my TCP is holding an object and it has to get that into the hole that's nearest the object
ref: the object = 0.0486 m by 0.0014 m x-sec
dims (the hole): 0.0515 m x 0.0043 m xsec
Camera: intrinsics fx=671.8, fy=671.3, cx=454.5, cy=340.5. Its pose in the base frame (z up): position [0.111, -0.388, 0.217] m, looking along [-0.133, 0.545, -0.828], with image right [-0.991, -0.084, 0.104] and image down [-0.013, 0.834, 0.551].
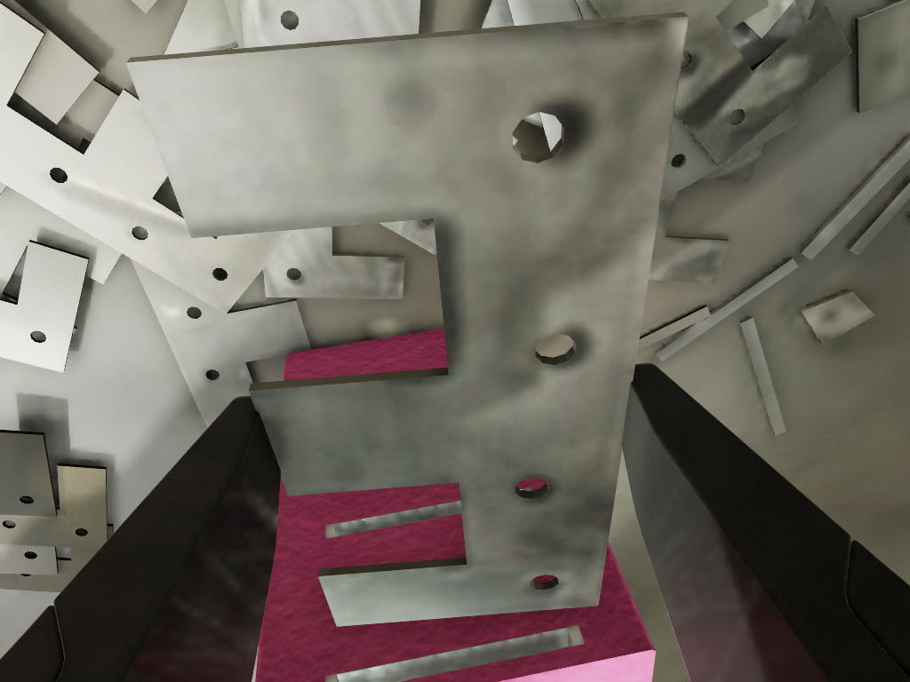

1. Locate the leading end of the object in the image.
x=467, y=612
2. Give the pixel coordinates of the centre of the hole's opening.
x=455, y=659
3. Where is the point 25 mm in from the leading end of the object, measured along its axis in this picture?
x=459, y=536
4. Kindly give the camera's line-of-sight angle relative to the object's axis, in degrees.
27
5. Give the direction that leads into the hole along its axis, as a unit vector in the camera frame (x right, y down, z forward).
[0.09, 0.82, 0.56]
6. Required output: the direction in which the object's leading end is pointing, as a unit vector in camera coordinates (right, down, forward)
[0.06, 0.75, 0.65]
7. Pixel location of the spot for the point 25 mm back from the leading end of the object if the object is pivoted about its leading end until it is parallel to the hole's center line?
x=454, y=522
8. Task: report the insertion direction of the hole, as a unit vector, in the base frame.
[-0.18, 0.98, 0.00]
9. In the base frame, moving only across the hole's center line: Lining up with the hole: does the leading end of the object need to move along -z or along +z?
-z
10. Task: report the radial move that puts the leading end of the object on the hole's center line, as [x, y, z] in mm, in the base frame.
[3.9, 0.7, -7.1]
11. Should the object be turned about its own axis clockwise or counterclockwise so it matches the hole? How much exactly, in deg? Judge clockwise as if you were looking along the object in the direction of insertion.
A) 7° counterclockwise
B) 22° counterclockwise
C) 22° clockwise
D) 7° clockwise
A
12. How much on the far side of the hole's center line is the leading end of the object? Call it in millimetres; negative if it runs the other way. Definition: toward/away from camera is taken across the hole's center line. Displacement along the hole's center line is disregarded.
-7.2
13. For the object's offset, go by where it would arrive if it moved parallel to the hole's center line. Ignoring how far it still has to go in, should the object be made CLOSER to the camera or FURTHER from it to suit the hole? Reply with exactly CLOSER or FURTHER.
FURTHER
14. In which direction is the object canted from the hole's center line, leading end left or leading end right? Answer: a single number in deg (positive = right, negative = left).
-1
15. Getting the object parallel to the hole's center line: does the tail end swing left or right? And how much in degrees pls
1° left
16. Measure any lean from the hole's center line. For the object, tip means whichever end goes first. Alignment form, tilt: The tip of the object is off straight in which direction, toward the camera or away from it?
The tip is off straight by 7° away from the camera.
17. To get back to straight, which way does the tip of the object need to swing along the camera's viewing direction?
Toward the camera
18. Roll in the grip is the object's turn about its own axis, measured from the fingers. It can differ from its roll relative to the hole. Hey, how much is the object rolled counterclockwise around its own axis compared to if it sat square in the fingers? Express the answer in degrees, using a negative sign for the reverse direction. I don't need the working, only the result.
0
